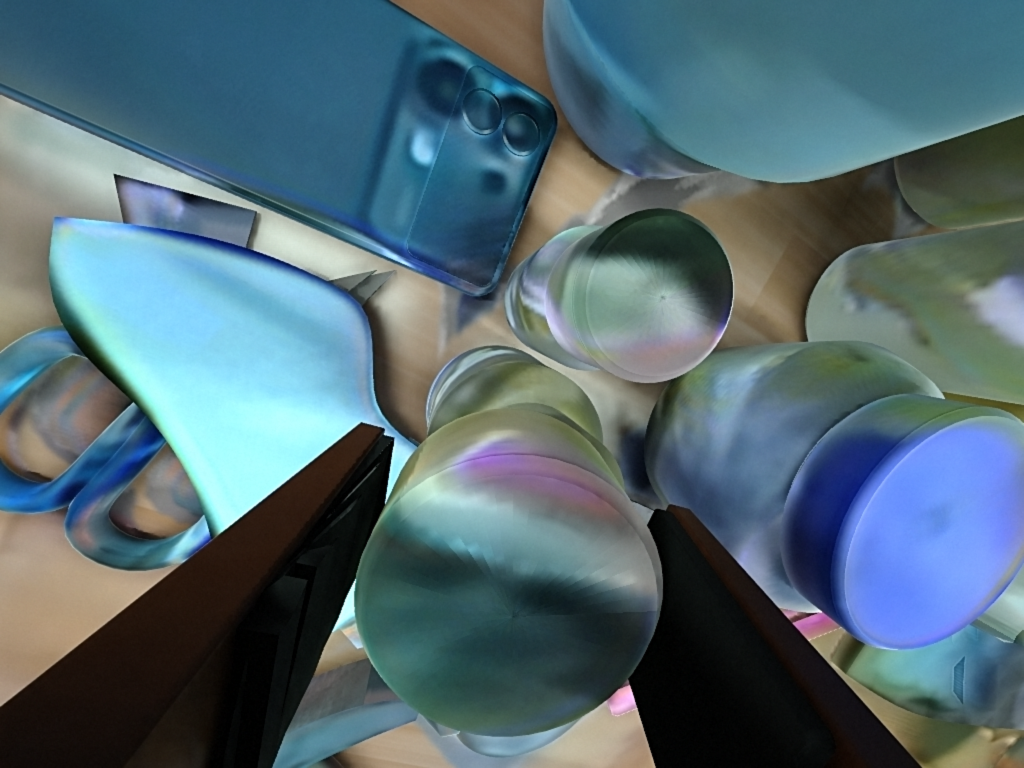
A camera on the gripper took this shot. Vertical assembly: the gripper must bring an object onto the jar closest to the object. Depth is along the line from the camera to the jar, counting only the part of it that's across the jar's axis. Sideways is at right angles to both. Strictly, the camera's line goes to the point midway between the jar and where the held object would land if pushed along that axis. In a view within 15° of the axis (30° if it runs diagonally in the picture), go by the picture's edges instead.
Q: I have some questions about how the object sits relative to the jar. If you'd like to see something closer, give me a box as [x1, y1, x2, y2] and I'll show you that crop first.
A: [350, 310, 780, 740]
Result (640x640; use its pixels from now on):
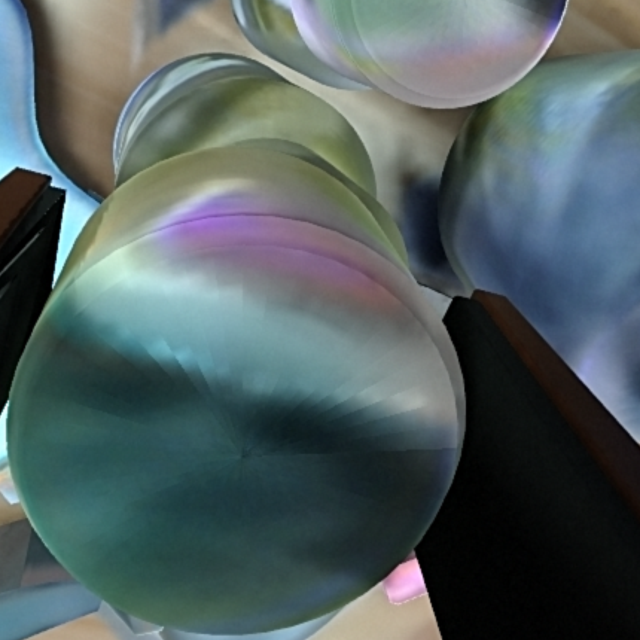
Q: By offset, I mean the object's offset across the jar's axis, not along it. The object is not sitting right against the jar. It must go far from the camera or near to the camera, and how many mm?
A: Far from the camera, by 5 mm.
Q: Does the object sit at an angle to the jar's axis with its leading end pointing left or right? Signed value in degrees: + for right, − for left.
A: 8
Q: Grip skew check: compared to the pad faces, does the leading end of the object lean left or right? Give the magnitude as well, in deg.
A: 0 degrees
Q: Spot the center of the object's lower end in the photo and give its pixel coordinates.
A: (231, 318)
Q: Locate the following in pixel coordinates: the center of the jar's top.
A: (295, 290)
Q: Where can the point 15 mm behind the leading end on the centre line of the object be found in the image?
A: (235, 398)
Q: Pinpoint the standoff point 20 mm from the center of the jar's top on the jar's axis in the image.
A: (344, 376)
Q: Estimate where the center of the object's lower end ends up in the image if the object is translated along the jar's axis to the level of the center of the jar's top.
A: (222, 291)
